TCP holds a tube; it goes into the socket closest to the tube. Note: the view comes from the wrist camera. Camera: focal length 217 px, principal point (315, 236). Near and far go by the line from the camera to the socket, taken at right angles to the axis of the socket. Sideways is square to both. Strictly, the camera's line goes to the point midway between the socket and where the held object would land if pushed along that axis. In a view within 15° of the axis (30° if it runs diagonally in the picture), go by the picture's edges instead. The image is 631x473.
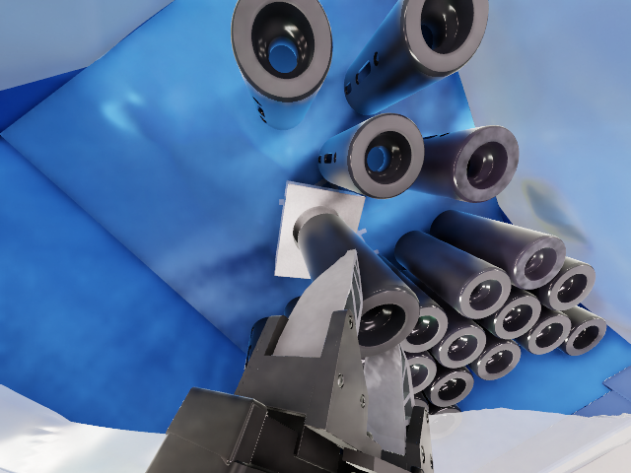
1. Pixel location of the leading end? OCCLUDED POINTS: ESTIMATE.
(323, 237)
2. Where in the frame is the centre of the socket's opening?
(320, 233)
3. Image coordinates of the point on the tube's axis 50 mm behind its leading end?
(340, 265)
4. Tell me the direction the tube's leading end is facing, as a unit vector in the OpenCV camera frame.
[-0.24, -0.43, 0.87]
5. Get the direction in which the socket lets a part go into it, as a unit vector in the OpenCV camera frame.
[-0.16, -0.31, 0.94]
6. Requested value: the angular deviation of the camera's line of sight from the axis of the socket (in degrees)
20°
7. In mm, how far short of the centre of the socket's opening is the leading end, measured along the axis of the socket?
Unclear from this far: roughly 0 to 17 mm. A closer look would settle it.
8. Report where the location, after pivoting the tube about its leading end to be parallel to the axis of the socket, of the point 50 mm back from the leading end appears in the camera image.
(335, 258)
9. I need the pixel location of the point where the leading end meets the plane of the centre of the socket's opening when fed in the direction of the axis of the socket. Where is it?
(321, 235)
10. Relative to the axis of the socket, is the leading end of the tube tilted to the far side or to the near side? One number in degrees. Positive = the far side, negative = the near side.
-9
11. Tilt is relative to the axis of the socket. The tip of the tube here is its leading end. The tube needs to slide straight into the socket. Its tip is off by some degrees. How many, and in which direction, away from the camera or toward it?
9 degrees, toward the camera.
